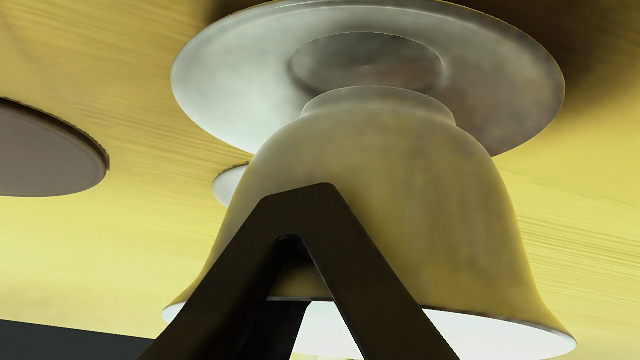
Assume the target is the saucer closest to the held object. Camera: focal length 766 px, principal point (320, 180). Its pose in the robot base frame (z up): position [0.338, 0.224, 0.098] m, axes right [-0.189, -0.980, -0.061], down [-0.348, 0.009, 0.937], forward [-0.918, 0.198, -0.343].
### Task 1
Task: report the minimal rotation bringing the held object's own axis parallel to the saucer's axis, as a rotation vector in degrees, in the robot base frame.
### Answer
[1, 1, 0]

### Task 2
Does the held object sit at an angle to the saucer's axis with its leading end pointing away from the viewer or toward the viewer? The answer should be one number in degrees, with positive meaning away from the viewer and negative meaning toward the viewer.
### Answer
-1

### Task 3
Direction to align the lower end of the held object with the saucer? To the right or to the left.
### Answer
left

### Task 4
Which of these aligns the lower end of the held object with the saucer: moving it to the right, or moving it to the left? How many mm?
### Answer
left, 3.2 mm

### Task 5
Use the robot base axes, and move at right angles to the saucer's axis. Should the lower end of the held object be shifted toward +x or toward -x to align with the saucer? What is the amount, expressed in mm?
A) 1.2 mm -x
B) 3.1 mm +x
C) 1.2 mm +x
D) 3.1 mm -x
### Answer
C

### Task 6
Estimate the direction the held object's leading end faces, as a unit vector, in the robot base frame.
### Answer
[0.02, -0.02, -1.00]

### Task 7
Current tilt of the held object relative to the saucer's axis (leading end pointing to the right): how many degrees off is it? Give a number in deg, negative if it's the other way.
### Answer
1

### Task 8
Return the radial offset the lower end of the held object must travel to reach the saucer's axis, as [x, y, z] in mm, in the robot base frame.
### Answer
[1.2, 3.1, 0.0]
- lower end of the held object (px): (377, 118)
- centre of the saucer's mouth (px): (364, 106)
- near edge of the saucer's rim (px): (366, 7)
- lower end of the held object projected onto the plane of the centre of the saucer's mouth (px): (377, 108)
